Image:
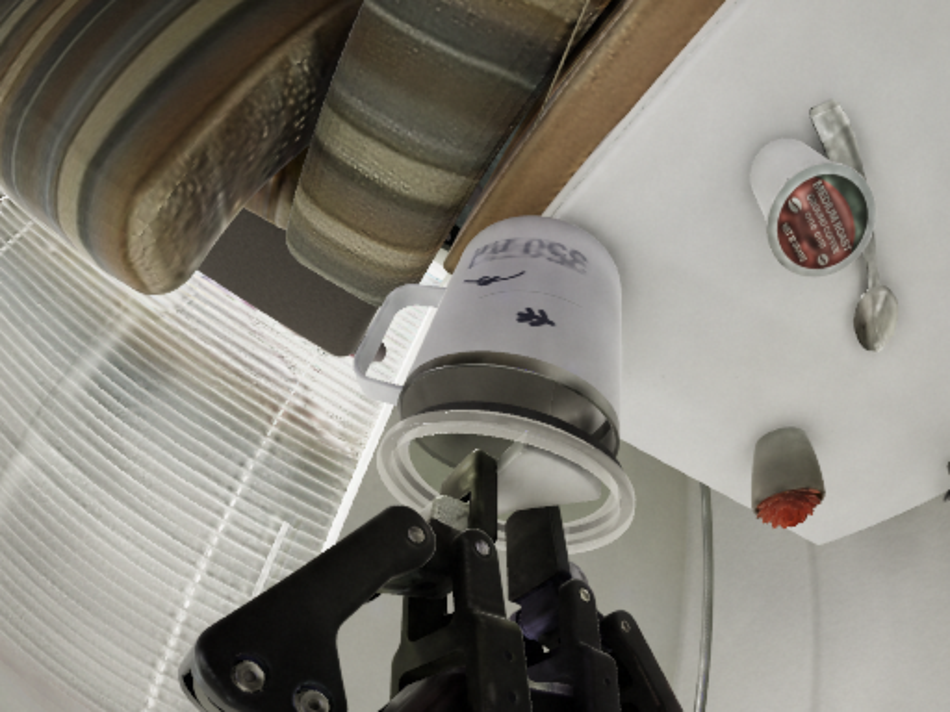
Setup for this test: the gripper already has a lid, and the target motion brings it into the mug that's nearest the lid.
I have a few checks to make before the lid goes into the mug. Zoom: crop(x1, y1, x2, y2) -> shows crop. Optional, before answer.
crop(280, 230, 710, 660)
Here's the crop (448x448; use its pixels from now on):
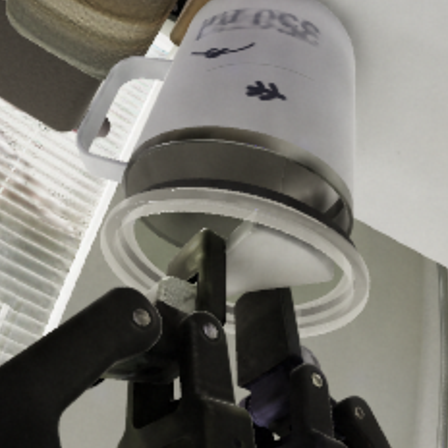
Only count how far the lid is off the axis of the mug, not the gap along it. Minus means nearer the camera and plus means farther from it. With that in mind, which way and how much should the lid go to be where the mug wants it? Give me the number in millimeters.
+5.4 mm
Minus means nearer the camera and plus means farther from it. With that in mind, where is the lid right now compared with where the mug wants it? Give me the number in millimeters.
-5.4 mm
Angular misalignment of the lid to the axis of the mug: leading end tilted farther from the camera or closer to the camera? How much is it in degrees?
farther, 5 deg
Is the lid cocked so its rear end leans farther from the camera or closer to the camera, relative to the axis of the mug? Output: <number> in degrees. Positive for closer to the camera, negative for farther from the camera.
5
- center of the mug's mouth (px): (233, 218)
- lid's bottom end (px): (235, 258)
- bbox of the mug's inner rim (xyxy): [125, 143, 348, 267]
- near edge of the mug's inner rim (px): (248, 147)
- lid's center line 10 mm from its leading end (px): (228, 284)
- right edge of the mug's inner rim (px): (343, 241)
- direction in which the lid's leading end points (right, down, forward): [0.27, -0.67, 0.69]
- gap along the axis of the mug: 18.6 mm
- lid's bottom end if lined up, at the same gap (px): (222, 262)
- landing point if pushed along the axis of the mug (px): (246, 213)
